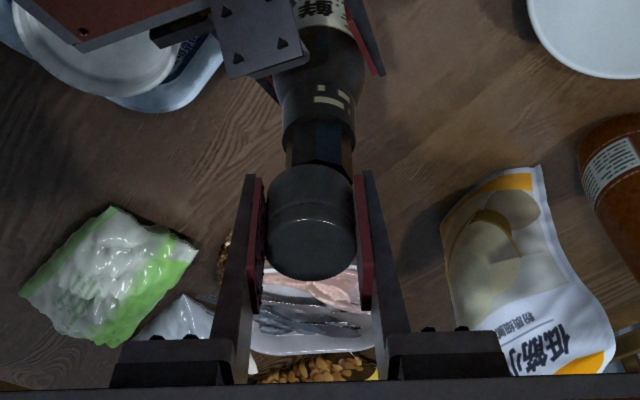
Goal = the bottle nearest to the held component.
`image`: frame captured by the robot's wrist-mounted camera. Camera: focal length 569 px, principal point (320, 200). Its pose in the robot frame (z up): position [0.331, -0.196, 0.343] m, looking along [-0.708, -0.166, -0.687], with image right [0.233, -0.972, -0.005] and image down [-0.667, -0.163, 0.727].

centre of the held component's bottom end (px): (310, 199)
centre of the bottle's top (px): (318, 184)
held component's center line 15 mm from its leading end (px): (310, 227)
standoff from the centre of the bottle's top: 10 mm
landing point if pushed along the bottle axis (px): (310, 179)
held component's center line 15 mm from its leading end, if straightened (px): (309, 231)
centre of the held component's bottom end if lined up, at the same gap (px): (318, 204)
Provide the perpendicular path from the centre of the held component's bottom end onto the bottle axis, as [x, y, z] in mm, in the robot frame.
[-2.2, -3.5, 0.0]
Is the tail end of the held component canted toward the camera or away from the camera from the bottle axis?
toward
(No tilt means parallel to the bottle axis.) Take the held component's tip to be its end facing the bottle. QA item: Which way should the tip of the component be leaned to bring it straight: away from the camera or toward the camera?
The tip should be leaned 7° toward the camera.
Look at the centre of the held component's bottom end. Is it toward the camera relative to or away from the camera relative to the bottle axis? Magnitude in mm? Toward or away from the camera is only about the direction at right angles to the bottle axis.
3 mm toward
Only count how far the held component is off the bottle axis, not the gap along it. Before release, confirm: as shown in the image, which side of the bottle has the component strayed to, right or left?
Left
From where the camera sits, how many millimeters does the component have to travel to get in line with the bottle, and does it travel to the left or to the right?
3 mm, to the right
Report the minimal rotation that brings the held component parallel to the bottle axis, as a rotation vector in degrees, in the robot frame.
[0, -7, 0]
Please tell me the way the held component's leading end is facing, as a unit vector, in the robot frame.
[-0.12, 0.00, -0.99]
